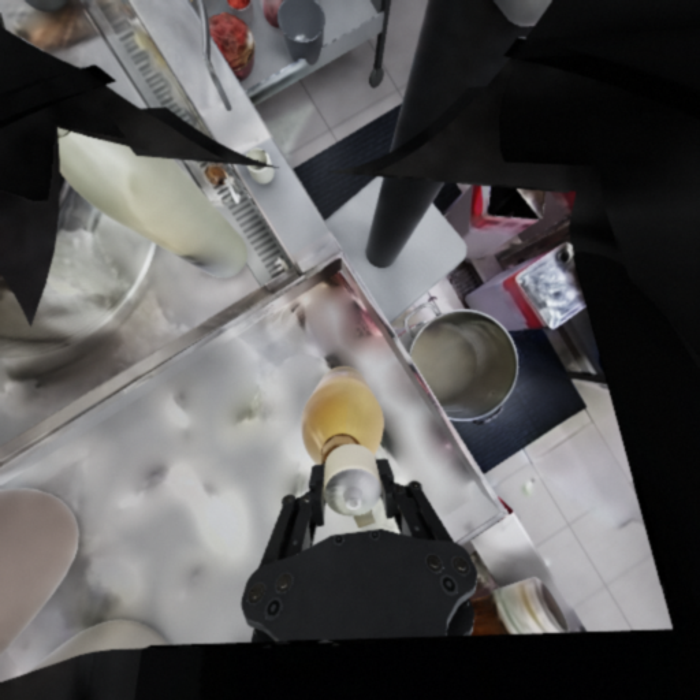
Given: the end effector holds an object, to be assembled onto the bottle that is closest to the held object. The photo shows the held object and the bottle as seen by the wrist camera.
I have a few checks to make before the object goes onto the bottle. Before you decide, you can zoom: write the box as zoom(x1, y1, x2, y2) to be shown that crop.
zoom(280, 410, 420, 550)
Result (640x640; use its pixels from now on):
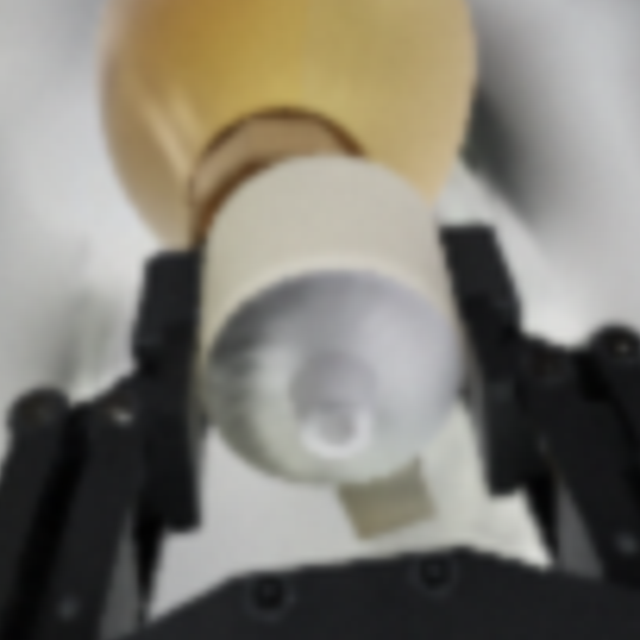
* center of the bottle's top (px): (280, 243)
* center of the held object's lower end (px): (323, 255)
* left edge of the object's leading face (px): (204, 262)
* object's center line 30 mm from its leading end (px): (335, 422)
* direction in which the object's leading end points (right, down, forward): [-0.05, -0.21, 0.98]
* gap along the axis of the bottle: 0.45 cm
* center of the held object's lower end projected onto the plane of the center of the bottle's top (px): (322, 240)
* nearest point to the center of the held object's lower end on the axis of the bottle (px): (281, 258)
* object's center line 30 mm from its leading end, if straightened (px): (333, 380)

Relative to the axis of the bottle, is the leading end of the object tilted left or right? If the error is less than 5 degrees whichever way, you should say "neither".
neither

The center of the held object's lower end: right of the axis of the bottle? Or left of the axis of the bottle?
right

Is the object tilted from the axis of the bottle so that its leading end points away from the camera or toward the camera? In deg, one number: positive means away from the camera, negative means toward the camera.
-11
